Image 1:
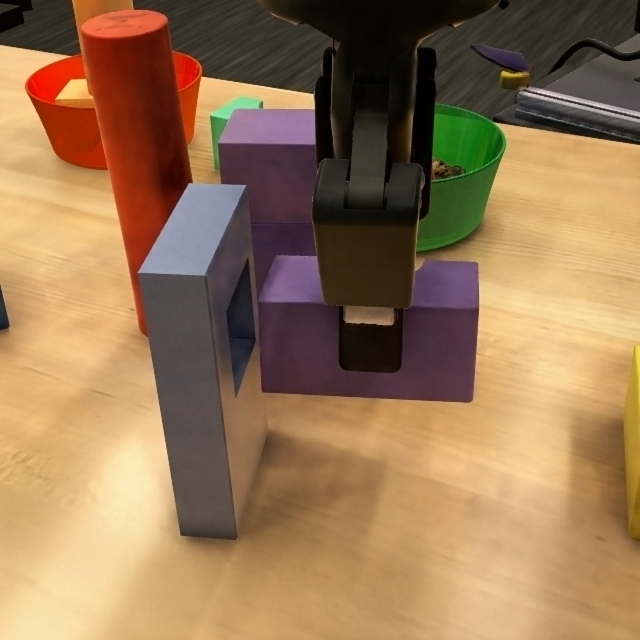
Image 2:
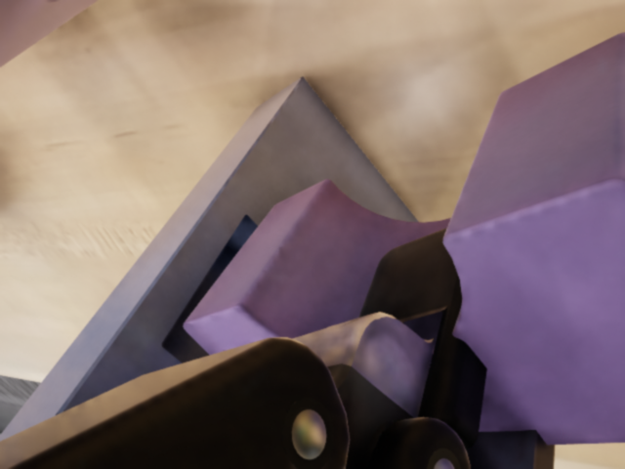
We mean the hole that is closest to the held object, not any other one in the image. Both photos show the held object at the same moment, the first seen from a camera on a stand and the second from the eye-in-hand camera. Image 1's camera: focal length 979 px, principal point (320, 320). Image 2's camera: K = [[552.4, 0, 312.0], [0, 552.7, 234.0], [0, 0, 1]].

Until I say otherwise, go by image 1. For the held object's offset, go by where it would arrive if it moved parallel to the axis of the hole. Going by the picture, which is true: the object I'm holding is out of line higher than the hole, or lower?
higher
